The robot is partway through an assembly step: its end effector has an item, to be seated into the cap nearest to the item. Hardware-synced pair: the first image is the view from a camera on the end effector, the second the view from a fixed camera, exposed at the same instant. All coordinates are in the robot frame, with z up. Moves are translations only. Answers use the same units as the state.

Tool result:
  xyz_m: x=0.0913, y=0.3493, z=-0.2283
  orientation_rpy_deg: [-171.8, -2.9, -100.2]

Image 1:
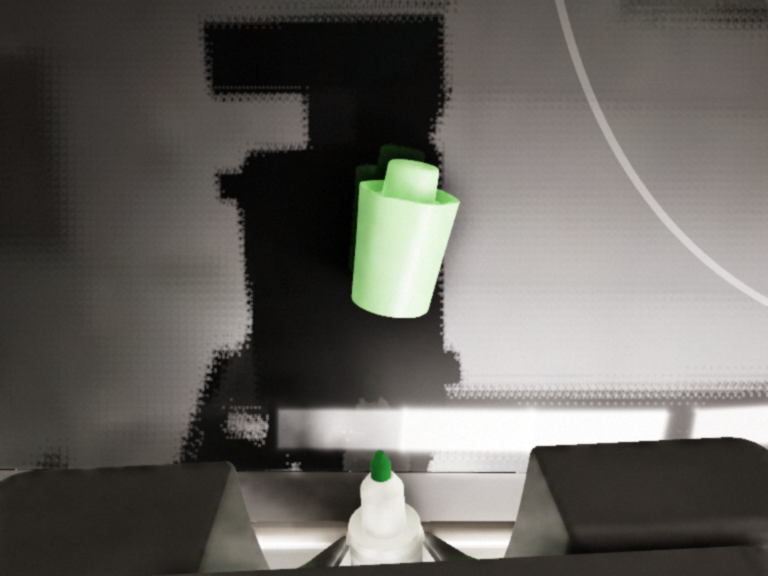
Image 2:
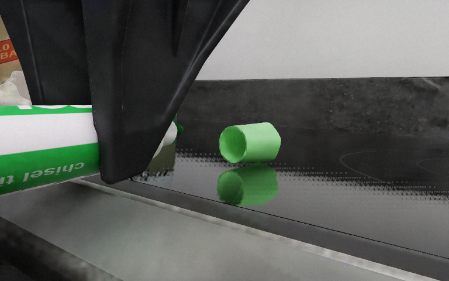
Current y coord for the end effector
0.3493
